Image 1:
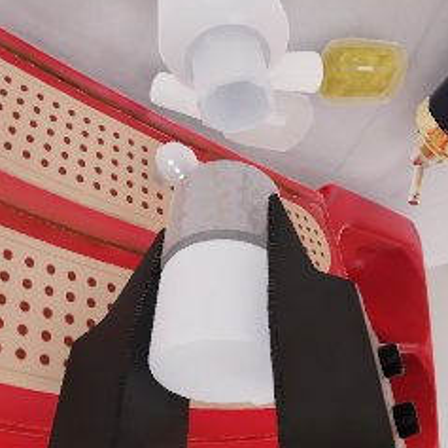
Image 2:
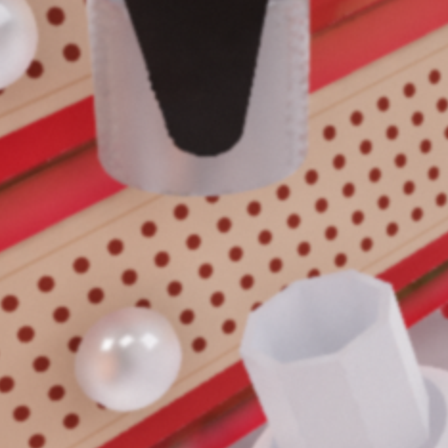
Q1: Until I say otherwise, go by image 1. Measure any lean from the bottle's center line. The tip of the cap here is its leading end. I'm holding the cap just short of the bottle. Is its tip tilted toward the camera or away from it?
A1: Away from the camera.
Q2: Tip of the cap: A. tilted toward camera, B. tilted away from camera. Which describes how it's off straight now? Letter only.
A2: B
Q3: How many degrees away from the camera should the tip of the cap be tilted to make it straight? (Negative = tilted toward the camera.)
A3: -17°
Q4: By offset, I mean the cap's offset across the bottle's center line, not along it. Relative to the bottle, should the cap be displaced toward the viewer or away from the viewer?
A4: Toward the viewer
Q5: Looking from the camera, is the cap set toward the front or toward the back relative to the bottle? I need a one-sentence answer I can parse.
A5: It is set toward the back.
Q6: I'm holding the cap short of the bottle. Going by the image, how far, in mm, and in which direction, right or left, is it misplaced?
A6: 6 mm, left
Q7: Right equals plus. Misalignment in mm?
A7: -6 mm
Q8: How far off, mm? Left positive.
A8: 6 mm
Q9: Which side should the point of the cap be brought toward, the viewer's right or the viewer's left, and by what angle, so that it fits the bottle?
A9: The viewer's left, 6°
